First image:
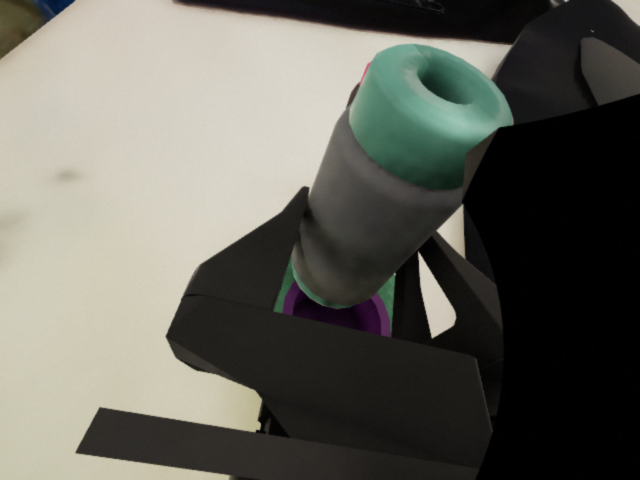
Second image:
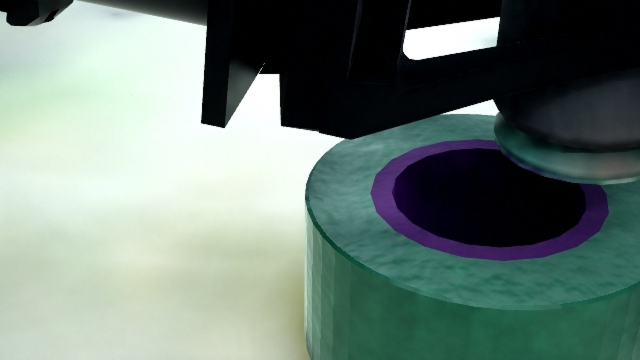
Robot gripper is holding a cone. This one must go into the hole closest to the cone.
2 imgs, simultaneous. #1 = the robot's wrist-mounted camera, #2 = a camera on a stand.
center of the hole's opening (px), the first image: [337, 317]
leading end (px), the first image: [332, 267]
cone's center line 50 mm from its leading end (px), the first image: [361, 219]
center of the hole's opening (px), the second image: [488, 193]
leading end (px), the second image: [583, 140]
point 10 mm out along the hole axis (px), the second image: [492, 162]
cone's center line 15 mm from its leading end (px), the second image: [590, 90]
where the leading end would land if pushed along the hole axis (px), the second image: [575, 185]
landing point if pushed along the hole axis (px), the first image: [327, 277]
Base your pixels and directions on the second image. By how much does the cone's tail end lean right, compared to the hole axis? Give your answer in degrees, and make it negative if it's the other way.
-1
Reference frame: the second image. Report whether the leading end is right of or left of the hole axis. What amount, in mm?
right, 23.1 mm
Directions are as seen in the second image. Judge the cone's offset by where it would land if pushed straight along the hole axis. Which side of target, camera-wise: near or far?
Far.
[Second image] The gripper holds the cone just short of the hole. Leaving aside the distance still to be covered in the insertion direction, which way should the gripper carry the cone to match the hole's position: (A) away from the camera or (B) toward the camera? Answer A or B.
B
